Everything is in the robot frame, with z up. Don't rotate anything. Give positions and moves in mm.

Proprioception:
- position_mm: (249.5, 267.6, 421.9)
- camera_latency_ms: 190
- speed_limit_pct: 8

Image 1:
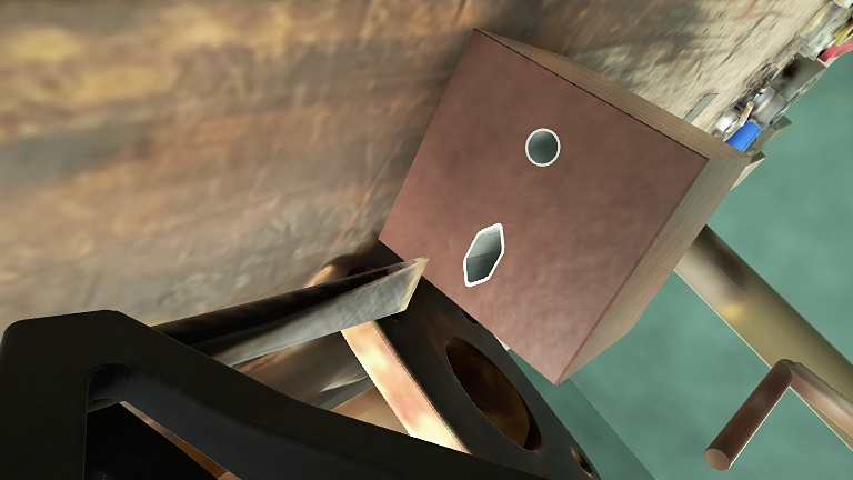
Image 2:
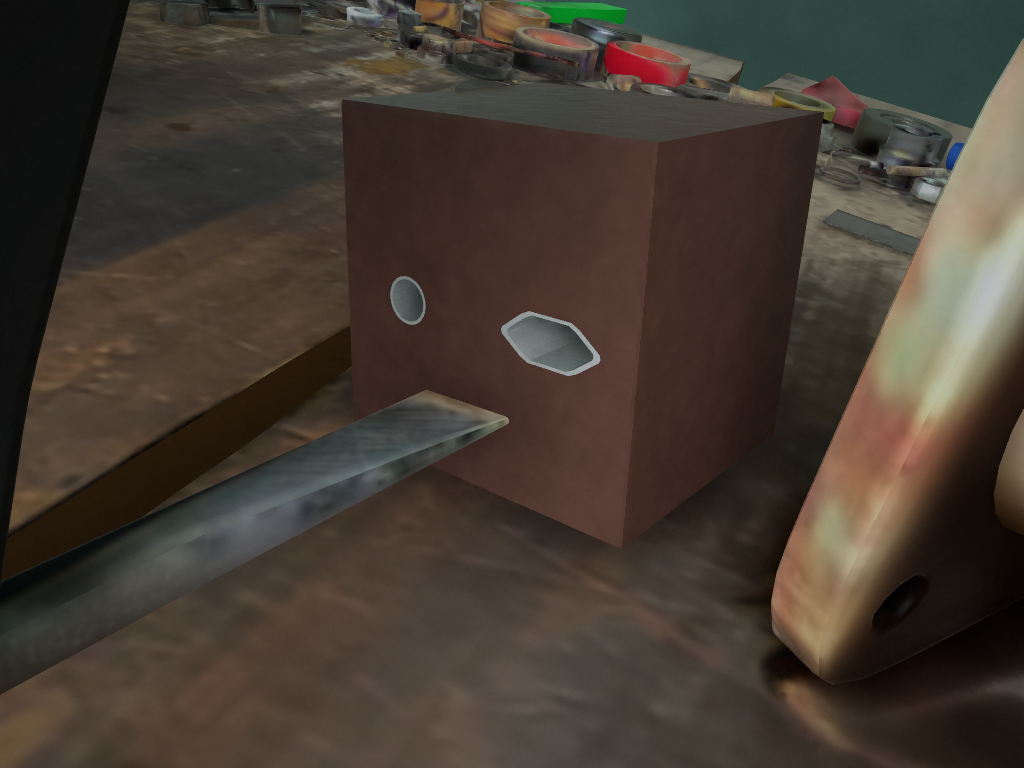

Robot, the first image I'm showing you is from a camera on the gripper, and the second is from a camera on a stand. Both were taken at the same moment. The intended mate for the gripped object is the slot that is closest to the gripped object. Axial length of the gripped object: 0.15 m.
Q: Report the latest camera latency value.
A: 190 ms
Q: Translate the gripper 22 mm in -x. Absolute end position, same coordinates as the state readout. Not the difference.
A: (227.5, 267.6, 421.9)
